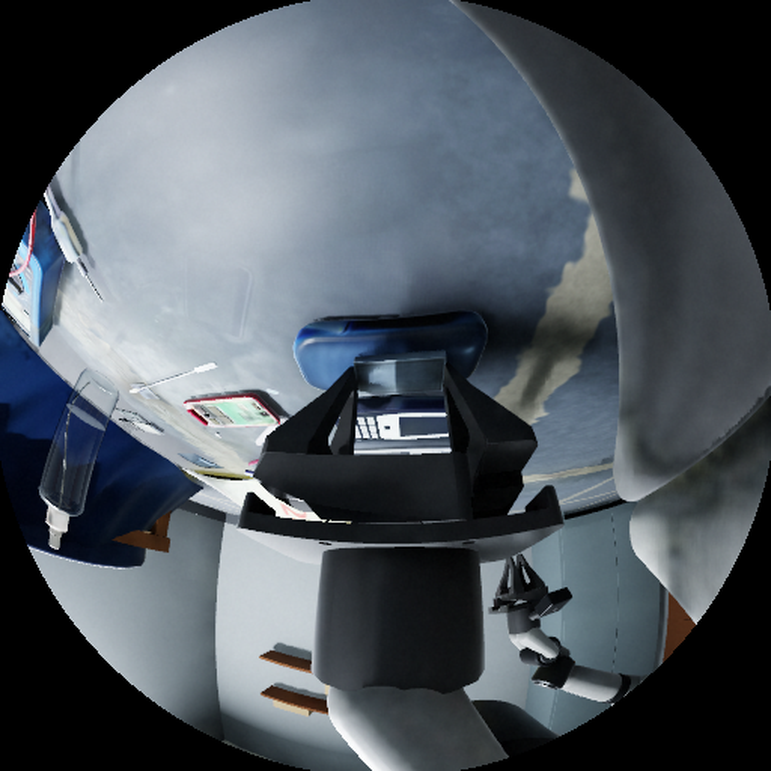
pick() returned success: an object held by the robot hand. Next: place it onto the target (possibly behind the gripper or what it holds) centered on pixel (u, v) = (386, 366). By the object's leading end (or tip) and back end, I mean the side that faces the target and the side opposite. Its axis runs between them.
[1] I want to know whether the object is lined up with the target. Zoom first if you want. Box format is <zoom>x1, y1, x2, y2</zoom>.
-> <zoom>190, 250, 560, 620</zoom>
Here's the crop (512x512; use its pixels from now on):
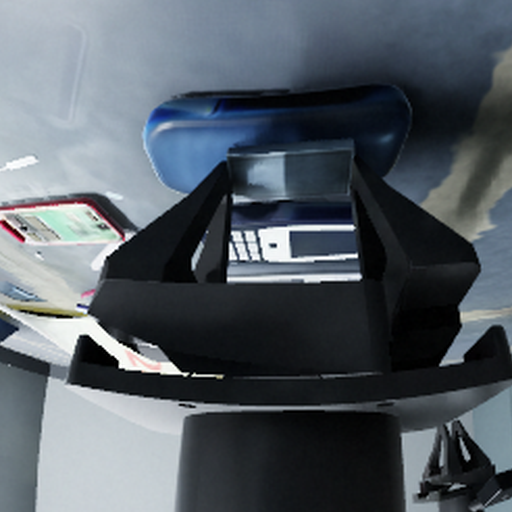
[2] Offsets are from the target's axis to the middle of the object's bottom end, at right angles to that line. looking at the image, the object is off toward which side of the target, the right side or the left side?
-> the right side
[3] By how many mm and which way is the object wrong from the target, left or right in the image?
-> 7.2 mm right
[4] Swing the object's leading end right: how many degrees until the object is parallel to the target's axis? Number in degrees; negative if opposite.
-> 0
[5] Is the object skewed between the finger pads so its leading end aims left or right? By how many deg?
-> Can't tell exactly from this view: somewhere between 28 degrees left and 10 degrees right. I'd look again from closer, or from another side.
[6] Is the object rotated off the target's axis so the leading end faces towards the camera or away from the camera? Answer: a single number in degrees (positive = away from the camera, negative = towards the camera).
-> 6
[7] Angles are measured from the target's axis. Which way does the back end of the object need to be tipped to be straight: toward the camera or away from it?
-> The back end needs to be tipped away from the camera.
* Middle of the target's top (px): (272, 161)
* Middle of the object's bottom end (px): (289, 167)
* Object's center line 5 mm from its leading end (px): (289, 176)
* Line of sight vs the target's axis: 52 degrees
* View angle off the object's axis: 47 degrees
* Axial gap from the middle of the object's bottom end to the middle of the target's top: 2.9 mm
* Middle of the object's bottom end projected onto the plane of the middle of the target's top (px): (289, 162)
